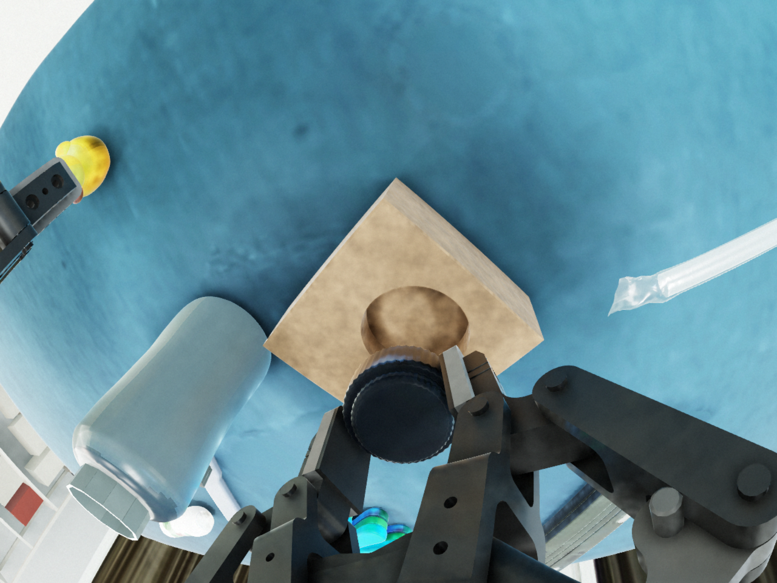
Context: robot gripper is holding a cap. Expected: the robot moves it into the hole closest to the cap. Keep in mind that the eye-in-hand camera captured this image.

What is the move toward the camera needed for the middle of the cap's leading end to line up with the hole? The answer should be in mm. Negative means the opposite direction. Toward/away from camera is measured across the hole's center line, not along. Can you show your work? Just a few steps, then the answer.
Leading end at (404, 396), hole at (414, 334)
Gap along the axis ≈ 18.3 mm
Pushed straight in, it lands at (409, 365)
Its miss has a component of 31.0 px away from the camera
Scale that way ≈ 1.98 px/mm
Offset = 31.0 / 1.98 = 15.7 mm
Answer: 15.7

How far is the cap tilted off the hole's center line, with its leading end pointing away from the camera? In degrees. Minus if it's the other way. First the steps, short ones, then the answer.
Leading end at (404, 396)
20 mm back along its center line: (401, 424)
If it were straight, that would be at (398, 437)
The difference has a component of 11.0 px toward the camera
At about 1.91 px/mm, that's 11.0 / 1.91 = 5.8 mm
Its tail end leans asin(5.8 / 20) = 17° that way, so its leading end points away from the camera
Answer: 17
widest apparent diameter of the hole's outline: 110 px
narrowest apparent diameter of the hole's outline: 90 px
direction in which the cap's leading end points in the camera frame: [0.09, -0.21, 0.97]
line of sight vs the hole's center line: 35 degrees
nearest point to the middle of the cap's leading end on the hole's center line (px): (410, 364)
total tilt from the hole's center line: 17 degrees
